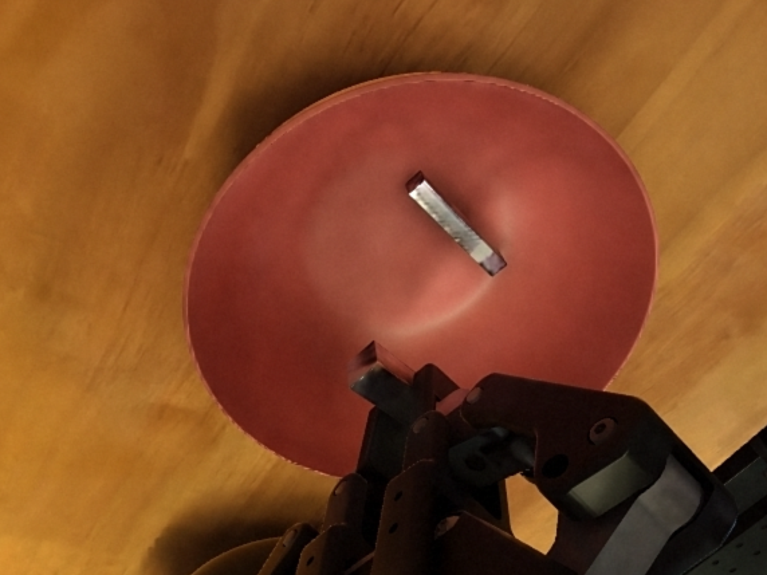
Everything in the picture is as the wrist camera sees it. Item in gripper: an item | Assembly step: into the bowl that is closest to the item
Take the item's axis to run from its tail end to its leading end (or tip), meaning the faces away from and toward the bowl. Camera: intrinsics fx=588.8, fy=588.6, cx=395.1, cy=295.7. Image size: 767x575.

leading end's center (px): (419, 395)
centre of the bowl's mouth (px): (431, 323)
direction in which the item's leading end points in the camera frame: [-0.13, -0.53, 0.84]
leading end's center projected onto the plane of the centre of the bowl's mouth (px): (410, 362)
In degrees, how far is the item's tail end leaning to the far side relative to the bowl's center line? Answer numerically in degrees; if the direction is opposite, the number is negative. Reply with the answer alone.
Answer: 0
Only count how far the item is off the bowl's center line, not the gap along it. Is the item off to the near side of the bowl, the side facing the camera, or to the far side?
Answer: far
